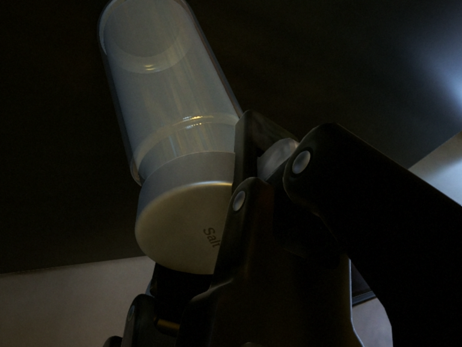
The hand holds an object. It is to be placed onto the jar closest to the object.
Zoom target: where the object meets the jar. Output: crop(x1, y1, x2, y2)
crop(50, 30, 330, 310)
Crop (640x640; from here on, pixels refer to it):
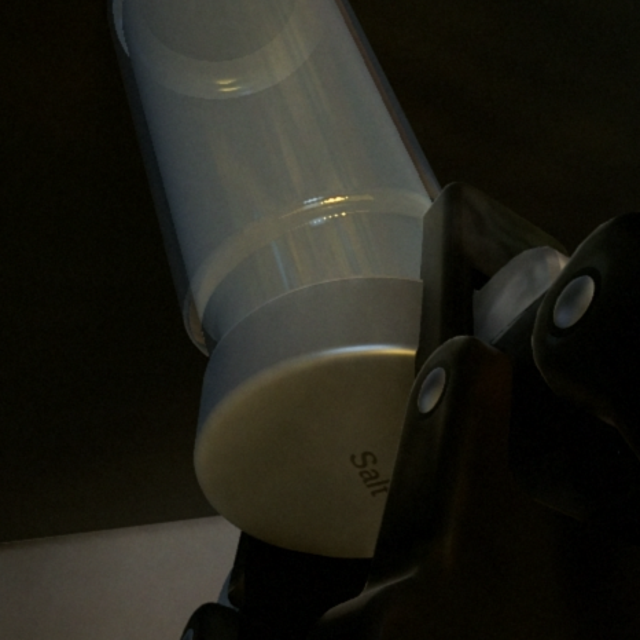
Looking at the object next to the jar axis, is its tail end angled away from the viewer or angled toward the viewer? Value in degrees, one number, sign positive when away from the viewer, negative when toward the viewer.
-16.7
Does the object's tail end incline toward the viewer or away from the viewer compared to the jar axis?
toward
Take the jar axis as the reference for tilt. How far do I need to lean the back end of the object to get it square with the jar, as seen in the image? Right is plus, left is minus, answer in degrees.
12.4°
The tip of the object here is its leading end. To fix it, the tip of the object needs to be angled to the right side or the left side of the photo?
It needs to be angled to the left side.
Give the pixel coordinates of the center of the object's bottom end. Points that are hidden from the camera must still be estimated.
(367,394)
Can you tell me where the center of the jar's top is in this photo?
(334,302)
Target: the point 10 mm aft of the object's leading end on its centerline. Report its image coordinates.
(371,452)
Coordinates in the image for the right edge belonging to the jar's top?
(464,254)
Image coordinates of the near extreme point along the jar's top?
(303,218)
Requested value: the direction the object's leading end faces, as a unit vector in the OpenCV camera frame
[-0.09, -0.70, 0.71]
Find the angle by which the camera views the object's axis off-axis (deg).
49.1
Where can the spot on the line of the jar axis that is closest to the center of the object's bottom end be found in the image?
(368,394)
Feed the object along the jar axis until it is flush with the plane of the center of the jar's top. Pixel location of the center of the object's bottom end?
(332,301)
